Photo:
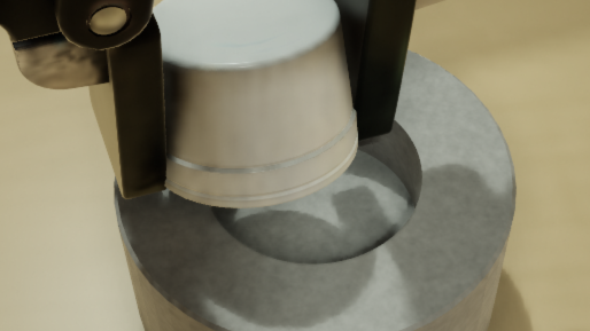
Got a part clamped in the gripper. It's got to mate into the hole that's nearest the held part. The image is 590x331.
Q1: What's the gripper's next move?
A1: Tilt the part's tail end 2 degrees right and 18 degrees towards the camera, pivoting on its lower end. Shift the part 0.009 m right and 0.003 m away from the camera. Then guide it straight in.
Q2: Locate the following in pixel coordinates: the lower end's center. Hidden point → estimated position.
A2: (253, 147)
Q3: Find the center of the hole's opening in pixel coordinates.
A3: (311, 172)
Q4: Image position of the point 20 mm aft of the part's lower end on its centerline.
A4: (241, 35)
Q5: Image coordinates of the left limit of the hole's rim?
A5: (203, 177)
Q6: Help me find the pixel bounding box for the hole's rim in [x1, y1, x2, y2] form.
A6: [203, 91, 421, 263]
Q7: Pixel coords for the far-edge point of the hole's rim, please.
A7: (307, 91)
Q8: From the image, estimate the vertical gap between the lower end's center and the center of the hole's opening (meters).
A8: 0.010 m
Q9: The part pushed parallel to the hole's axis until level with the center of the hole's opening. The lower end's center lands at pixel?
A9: (256, 187)
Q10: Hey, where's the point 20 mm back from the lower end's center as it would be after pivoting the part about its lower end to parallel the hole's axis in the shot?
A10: (246, 61)
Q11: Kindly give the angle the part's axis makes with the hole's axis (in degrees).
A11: 18 degrees
